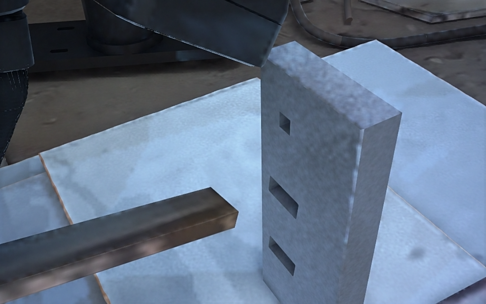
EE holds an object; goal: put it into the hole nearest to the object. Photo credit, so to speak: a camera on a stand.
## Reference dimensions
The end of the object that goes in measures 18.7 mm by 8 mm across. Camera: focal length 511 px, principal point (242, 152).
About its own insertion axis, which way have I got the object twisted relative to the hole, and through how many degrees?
Counterclockwise, through 6 degrees.

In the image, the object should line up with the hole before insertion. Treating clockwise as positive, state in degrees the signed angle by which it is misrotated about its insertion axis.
-6°

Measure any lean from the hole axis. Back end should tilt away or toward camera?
away

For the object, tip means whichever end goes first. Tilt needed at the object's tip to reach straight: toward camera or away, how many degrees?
Toward, 10°

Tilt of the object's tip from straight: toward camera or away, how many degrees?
Away, 10°

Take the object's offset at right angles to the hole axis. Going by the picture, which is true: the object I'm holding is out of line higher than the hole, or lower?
higher

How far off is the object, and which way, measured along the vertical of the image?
5.7 mm toward the top

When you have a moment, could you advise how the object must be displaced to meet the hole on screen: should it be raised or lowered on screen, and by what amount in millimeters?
Lowered, 5.7 mm

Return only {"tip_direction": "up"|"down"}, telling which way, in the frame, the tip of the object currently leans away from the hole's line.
{"tip_direction": "down"}

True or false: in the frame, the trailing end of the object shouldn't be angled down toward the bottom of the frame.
False
